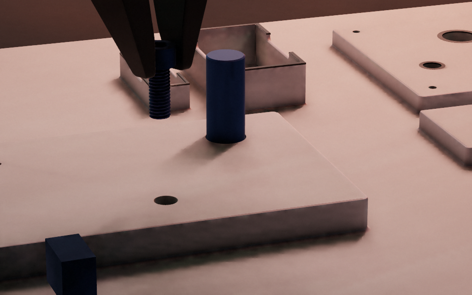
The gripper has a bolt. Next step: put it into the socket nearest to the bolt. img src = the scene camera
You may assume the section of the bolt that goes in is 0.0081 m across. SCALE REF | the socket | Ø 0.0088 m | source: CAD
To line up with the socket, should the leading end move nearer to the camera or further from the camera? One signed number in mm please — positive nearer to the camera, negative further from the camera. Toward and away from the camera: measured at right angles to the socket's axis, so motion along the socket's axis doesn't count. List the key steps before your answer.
Leading end at (160, 116), socket at (165, 200)
Gap along the axis ≈ 32.1 mm
Pushed straight in, it lands at (161, 194)
Its miss has a component of 5.5 px further from the camera
Scale that way ≈ 1.0 px/mm
Offset = 5.5 / 1.0 = 5.5 mm
Final answer: 5.5
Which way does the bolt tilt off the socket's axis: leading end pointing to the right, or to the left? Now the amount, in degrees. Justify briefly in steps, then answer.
Leading end at (160, 116)
20 mm back along its center line: (159, 66)
If it were straight, that would be at (159, 66)
The difference has a component of 0.2 px to the left
At about 2.67 px/mm, that's 0.2 / 2.67 = 0.1 mm
Its top leans asin(0.1 / 20) = 0° that way
Final answer: 0 deg
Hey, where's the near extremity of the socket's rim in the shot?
(165, 204)
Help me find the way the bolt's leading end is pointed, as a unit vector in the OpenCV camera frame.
[0.00, 0.93, 0.36]
